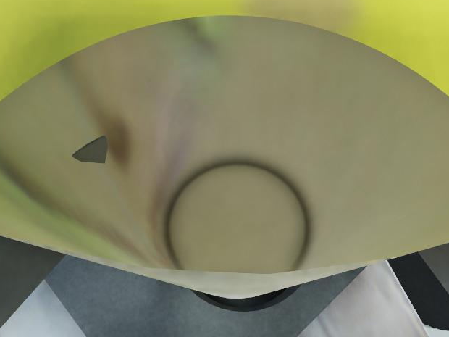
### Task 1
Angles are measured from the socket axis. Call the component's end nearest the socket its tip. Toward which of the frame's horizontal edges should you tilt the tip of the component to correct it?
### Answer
Toward the top edge
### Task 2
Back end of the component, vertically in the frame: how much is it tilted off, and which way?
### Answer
9°, up
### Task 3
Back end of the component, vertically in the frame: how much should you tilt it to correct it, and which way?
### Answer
9°, down
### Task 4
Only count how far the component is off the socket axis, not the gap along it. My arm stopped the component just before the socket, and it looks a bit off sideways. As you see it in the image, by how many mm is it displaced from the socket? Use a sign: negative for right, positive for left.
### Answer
+3 mm
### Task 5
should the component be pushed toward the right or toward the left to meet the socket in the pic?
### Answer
toward the right
